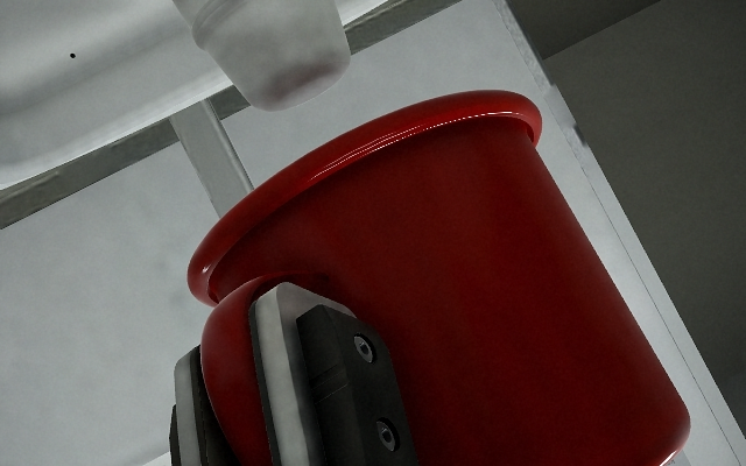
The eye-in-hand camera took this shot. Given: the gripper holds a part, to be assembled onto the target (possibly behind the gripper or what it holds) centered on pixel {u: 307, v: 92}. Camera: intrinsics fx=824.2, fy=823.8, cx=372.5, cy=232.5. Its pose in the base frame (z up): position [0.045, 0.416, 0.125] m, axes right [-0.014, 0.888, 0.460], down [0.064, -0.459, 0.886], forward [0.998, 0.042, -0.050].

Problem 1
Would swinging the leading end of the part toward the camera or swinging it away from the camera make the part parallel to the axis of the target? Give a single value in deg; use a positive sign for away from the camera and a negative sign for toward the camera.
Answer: -13

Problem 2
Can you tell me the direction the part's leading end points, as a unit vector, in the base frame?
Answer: [0.23, 0.01, -0.97]

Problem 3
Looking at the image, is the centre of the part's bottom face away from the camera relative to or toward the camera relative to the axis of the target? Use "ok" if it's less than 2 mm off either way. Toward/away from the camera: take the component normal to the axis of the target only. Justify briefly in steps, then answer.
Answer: Leading end at (363, 201), target at (307, 92)
Gap along the axis ≈ 30.7 mm
Pushed straight on, it lands at (305, 89)
Its miss has a component of 3.4 px toward the camera
Scale that way ≈ 0.98 px/mm
Offset = 3.4 / 0.98 = 3.5 mm
Final answer: Toward

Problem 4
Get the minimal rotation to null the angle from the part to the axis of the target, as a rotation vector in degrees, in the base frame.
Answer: [-1, 13, 0]

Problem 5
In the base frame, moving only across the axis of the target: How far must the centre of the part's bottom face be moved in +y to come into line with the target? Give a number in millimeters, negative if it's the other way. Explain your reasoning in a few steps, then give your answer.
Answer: Move right ≈ 0.1 mm, along [-0.05, 1.00, 0.00]
Move away from the camera ≈ 3.5 mm, along [1.00, 0.05, 0.00]
y: 0.1 × 1.0 + 3.5 × 0.05 = 0.3 mm
Final answer: 0.3

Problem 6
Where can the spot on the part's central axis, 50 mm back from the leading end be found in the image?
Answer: (461, 388)

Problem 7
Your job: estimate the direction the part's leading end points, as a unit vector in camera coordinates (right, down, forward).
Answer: [-0.44, -0.85, 0.27]
